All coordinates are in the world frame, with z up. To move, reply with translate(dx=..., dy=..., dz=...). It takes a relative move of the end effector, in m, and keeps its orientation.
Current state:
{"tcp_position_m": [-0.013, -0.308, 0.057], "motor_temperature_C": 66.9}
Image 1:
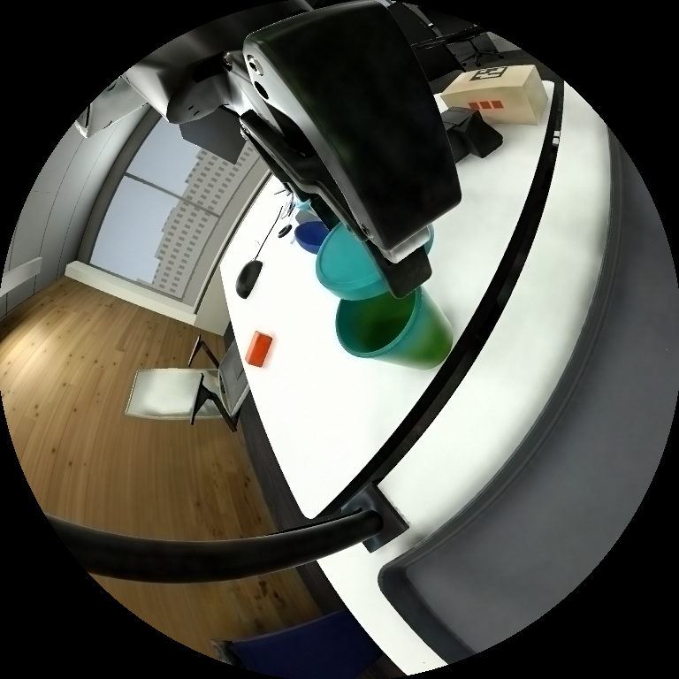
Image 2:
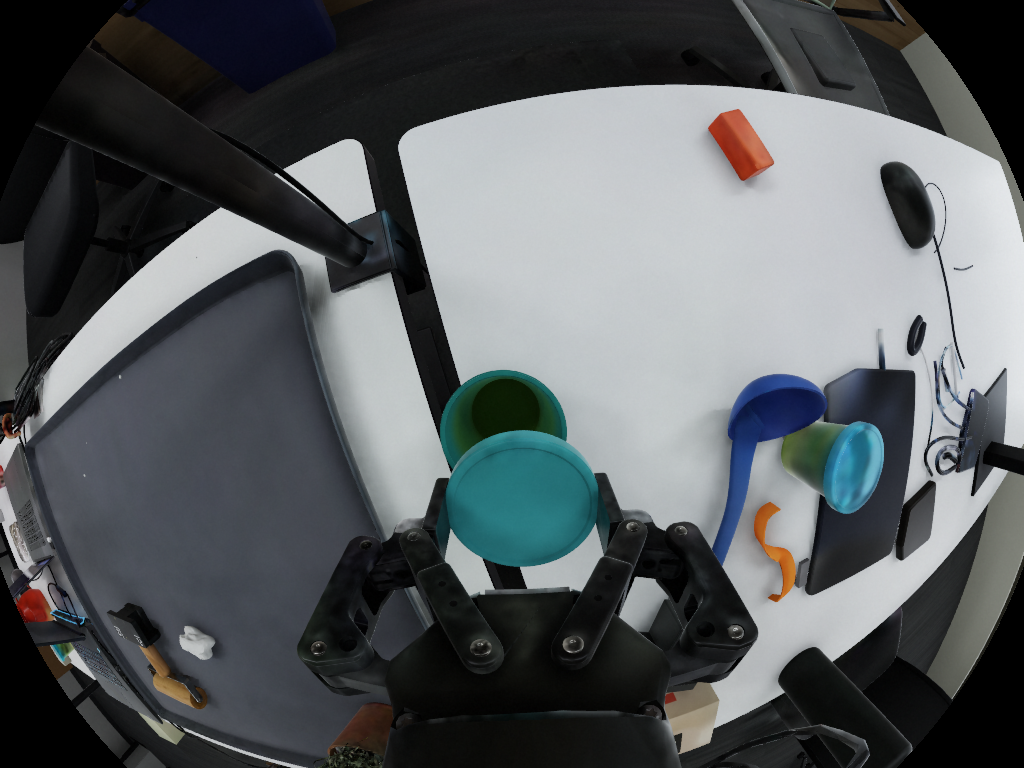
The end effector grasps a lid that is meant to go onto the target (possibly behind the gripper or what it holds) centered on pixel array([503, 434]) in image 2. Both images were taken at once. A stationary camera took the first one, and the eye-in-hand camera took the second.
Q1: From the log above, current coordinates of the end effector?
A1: [-0.013, -0.308, 0.057]
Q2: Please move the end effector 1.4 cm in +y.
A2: translate(dx=0.000, dy=0.014, dz=0.000)
